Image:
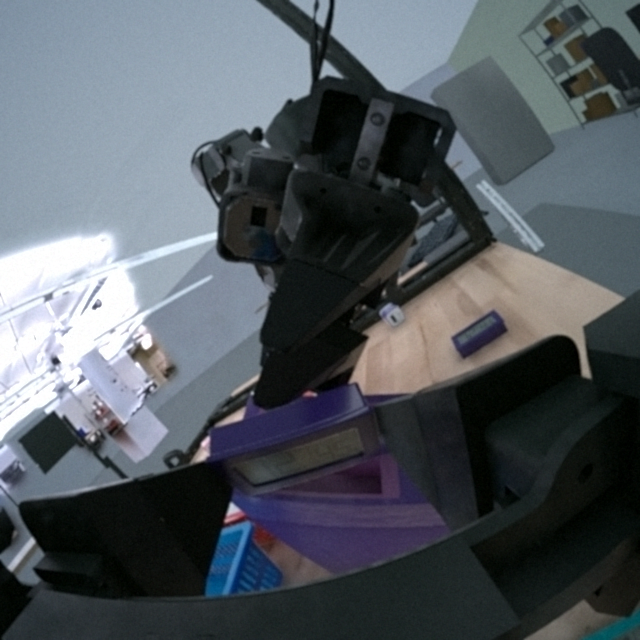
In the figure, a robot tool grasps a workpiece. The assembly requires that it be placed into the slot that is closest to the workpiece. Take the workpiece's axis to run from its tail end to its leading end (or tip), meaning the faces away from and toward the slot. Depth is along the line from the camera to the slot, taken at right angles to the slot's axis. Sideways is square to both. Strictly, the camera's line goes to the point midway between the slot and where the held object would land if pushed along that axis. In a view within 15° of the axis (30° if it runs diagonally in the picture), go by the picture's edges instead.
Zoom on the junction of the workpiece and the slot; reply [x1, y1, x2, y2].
[210, 380, 430, 600]
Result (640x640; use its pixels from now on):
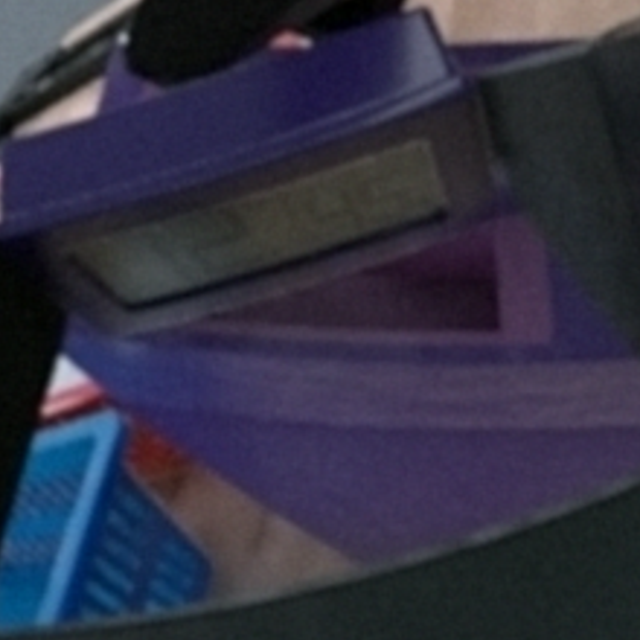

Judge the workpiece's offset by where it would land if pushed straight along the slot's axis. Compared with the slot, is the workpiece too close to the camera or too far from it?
Too close

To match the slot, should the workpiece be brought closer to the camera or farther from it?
Farther

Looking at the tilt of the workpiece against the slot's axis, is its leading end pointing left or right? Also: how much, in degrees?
right, 4°

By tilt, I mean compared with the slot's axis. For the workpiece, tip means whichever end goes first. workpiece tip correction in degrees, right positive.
-4

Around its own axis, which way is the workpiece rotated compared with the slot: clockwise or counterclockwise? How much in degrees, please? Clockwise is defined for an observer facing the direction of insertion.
counterclockwise, 20°

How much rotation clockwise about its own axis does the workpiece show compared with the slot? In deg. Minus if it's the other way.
-20

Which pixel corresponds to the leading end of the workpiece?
[288, 242]

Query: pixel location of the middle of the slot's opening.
[309, 275]

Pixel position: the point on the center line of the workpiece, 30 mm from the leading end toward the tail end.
[217, 133]

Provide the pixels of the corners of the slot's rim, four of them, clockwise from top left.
[142, 216], [504, 228], [502, 331], [118, 309]

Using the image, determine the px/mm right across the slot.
6.4

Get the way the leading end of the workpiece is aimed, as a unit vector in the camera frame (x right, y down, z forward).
[0.24, 0.75, 0.62]

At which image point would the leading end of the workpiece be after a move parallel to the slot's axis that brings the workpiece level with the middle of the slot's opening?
[312, 294]

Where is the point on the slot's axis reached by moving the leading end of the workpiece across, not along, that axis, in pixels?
[285, 222]
